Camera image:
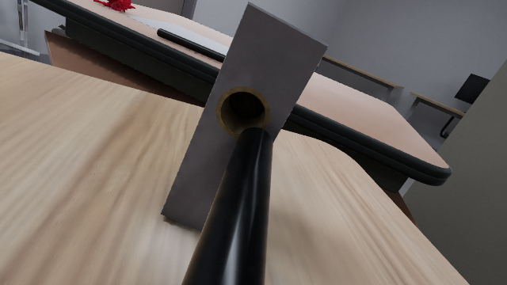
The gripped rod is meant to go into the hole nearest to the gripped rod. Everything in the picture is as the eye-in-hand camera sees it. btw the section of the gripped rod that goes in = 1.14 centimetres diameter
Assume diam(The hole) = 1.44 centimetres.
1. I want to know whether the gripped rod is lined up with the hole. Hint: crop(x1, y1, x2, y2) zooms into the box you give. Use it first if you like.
crop(200, 60, 340, 200)
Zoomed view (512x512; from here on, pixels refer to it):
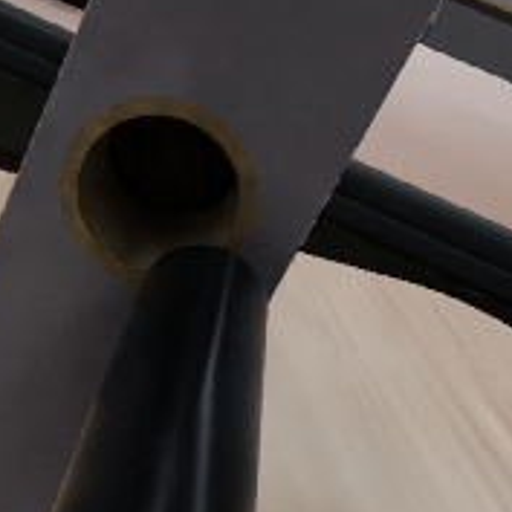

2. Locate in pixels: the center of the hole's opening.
[157, 196]

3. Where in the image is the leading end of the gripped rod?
[203, 300]

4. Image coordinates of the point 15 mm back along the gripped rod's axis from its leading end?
[184, 384]

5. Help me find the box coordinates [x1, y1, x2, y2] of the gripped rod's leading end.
[138, 239, 268, 358]

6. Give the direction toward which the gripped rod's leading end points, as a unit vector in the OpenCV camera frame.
[0.10, -0.41, 0.91]

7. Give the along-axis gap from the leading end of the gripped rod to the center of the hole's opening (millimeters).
4.2

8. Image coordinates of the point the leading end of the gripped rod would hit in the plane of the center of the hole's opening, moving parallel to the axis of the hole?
[206, 282]

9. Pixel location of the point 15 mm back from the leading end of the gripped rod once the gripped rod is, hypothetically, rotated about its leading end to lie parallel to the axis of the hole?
[186, 383]

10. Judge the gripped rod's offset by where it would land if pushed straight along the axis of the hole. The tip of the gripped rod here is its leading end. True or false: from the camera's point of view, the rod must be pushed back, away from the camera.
False

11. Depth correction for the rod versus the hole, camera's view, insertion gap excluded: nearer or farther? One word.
nearer

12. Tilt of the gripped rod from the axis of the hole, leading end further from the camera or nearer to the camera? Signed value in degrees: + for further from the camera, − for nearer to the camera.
-1

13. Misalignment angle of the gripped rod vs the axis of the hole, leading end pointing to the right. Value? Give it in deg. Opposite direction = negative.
0
